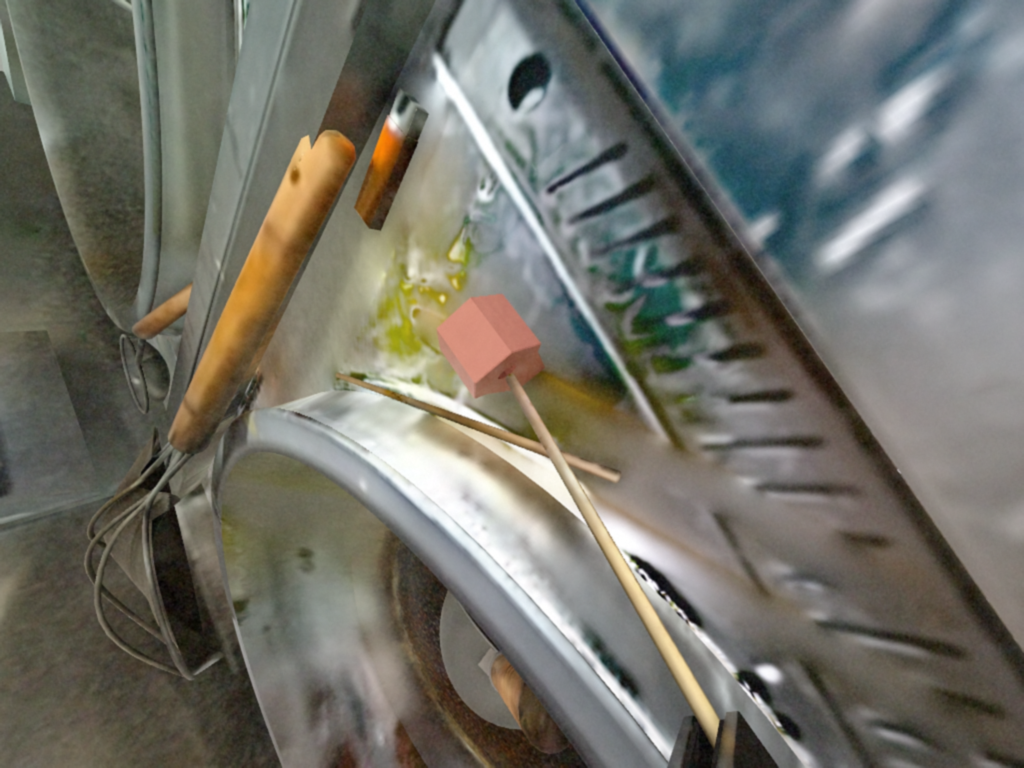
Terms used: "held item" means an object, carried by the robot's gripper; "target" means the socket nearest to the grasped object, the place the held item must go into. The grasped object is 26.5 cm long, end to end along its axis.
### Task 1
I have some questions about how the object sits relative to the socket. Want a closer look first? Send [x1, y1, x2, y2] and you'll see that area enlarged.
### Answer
[460, 340, 560, 440]
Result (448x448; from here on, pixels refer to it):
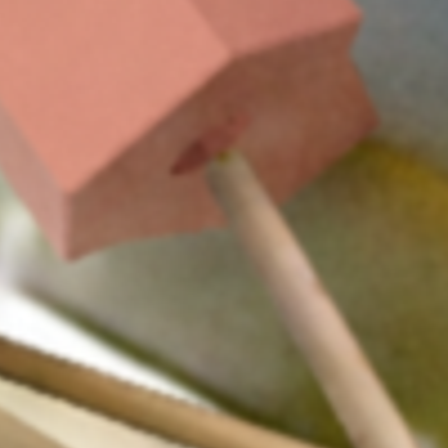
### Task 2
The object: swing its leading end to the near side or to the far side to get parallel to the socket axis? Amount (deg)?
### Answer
Near side, 11 degrees
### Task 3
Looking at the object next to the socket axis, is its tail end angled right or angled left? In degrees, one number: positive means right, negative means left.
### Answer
-6
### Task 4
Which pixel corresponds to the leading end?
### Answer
x=221, y=159
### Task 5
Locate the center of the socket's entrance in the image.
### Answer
x=211, y=144
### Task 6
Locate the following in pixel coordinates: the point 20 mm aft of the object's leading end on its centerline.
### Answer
x=317, y=325
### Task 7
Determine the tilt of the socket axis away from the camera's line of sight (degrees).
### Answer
74 degrees
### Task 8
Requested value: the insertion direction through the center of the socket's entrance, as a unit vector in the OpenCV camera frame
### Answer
[-0.57, -0.78, 0.24]
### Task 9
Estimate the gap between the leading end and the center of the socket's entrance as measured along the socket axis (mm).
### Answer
1.7 mm
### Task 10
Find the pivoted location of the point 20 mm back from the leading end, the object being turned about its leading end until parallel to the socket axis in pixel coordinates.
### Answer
x=340, y=322
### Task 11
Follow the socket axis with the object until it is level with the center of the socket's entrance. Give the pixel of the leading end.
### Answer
x=211, y=146
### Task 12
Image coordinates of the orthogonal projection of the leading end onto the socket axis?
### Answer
x=221, y=158
